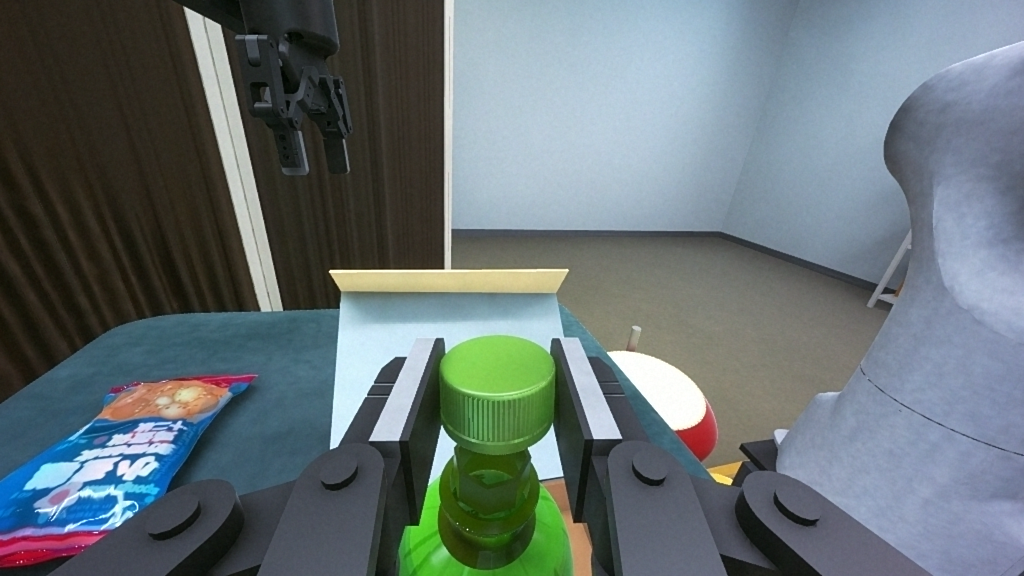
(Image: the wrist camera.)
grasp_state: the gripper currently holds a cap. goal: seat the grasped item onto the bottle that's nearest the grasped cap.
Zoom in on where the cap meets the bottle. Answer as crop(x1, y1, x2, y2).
crop(340, 276, 640, 576)
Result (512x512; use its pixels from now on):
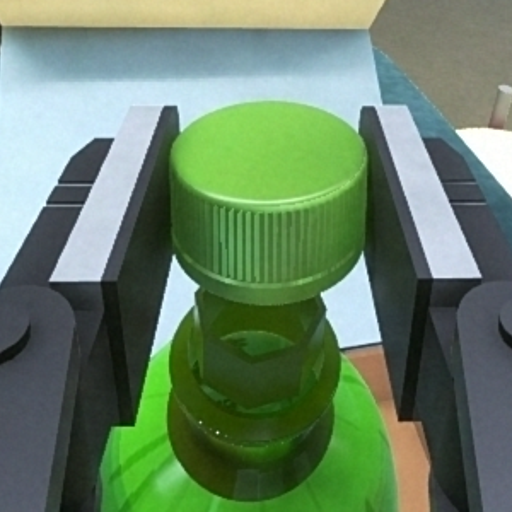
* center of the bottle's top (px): [260, 301]
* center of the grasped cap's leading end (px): [269, 229]
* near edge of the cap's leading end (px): [262, 305]
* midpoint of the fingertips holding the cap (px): [269, 177]
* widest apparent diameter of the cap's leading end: 193 px
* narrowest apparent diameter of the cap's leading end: 131 px
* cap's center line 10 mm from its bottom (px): [269, 176]
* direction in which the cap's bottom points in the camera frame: [-0.01, 0.94, 0.34]
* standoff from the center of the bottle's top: 24.2 mm
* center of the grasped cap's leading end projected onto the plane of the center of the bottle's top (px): [260, 334]
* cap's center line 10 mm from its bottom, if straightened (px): [273, 179]
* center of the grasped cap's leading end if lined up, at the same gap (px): [269, 199]

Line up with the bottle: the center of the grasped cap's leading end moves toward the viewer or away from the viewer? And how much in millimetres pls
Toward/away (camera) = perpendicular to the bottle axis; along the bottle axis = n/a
6.8 mm away

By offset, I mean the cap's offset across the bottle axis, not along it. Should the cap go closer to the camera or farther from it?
Farther

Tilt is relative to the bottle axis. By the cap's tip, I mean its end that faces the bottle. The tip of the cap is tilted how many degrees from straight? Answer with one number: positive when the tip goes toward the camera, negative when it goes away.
+5°

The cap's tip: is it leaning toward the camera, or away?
toward

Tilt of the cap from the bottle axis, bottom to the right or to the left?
right

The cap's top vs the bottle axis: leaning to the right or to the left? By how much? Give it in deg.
4° left
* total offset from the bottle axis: 6.8 mm
